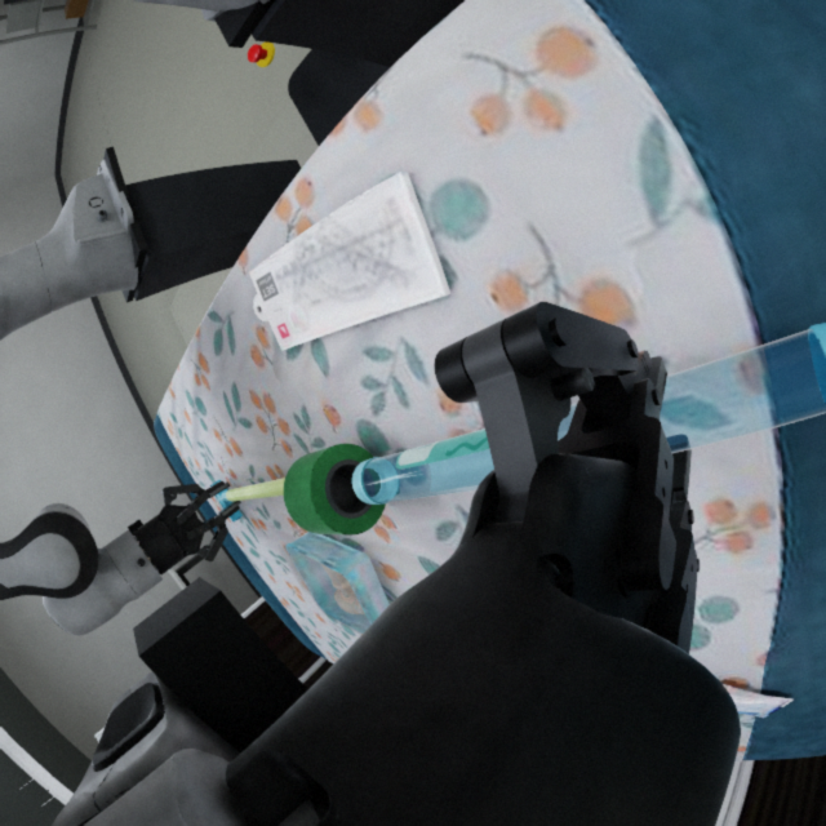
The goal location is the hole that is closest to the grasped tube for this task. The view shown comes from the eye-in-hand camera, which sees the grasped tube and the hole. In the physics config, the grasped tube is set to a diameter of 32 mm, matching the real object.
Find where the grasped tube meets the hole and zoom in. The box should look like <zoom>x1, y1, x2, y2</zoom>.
<zoom>250, 400, 480, 630</zoom>
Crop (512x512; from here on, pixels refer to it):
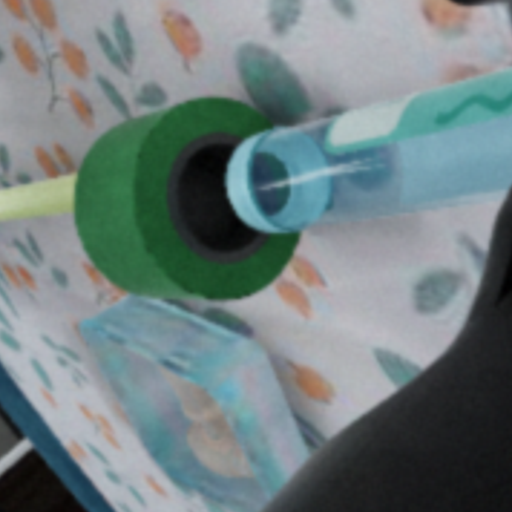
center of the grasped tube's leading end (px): [265, 184]
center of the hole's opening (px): [224, 197]
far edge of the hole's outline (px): [268, 190]
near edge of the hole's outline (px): [177, 204]
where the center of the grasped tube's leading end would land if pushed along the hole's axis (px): [228, 189]
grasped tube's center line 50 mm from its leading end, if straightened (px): [373, 165]
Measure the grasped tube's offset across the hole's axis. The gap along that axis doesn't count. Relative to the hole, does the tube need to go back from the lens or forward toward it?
Forward toward the lens, 2.1 mm.
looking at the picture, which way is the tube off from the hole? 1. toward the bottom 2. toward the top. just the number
2
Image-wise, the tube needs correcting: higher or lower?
Lower
